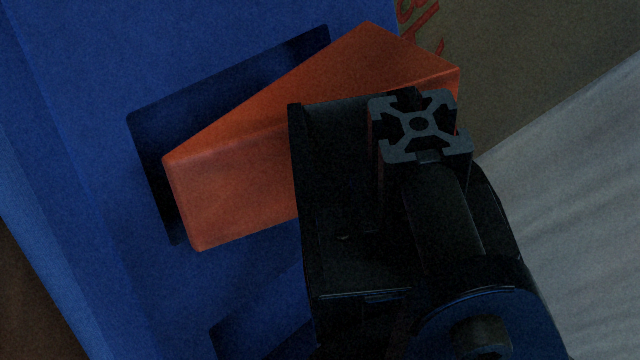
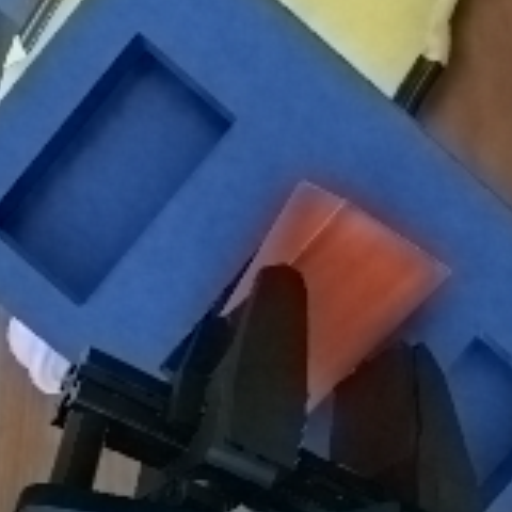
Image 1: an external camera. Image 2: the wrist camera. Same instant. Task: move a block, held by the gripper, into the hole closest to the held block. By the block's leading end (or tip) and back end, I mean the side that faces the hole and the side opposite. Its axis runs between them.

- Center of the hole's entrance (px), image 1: (255, 127)
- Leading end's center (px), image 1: (279, 131)
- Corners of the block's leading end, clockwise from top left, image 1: (156, 157), (366, 17), (367, 112), (191, 247)
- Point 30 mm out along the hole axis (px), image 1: (350, 142)
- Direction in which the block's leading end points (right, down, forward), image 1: [-0.70, -0.50, 0.50]
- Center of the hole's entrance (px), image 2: (281, 318)
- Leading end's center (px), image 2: (284, 319)
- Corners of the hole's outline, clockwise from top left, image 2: (313, 182), (409, 266), (251, 451), (155, 370)
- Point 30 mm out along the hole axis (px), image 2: (287, 322)
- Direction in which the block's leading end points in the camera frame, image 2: [-0.28, -0.36, 0.89]
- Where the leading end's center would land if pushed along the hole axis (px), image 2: (283, 318)
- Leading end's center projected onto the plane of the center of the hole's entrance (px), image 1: (256, 127)
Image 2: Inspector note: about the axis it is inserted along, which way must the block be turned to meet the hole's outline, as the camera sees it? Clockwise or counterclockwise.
clockwise
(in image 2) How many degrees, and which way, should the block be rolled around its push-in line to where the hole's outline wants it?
10° clockwise.
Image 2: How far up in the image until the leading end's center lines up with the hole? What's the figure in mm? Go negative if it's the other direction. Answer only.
-0.1
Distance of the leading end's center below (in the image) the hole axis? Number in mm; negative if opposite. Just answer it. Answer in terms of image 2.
-0.1
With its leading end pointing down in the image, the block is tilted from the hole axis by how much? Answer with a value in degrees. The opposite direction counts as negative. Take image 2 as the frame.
-16
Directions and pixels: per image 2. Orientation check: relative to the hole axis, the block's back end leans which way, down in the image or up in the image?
Down
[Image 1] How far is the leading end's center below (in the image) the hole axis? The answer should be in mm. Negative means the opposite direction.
0.1
